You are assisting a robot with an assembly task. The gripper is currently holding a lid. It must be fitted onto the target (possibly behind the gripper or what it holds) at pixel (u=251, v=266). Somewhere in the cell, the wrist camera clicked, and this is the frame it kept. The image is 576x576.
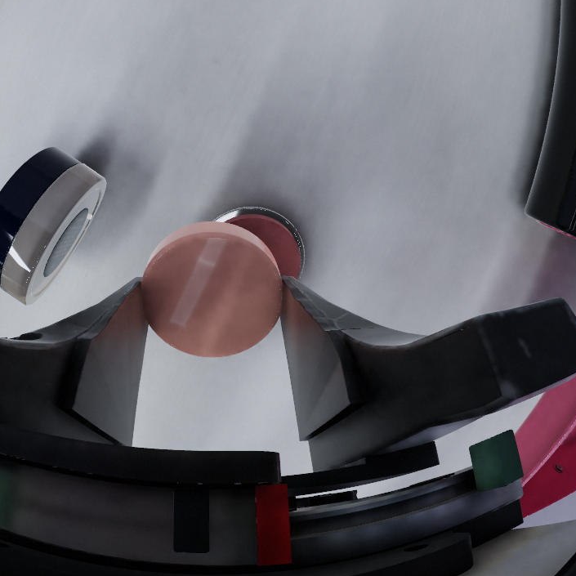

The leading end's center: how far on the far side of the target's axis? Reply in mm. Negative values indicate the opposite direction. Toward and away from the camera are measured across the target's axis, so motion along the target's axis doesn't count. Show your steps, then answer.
Leading end at (212, 285), target at (251, 266)
Gap along the axis ≈ 24.3 mm
Pushed straight on, it lands at (213, 262)
Its miss has a component of 6.8 px toward the camera
Scale that way ≈ 1.92 px/mm
Offset = 6.8 / 1.92 = 3.5 mm
Answer: -3.5
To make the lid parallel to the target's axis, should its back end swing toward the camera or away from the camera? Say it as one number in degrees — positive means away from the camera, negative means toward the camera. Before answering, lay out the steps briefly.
If it were straight, the lid would be seen about 28° from end-on
It's seen about 27° from end-on
Its back end leans 28 - 27 = 1° toward the camera, so its leading end points away from the camera
Answer: +1
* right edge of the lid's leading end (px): (279, 280)
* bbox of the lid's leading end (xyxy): [145, 221, 279, 340]
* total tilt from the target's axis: 1°
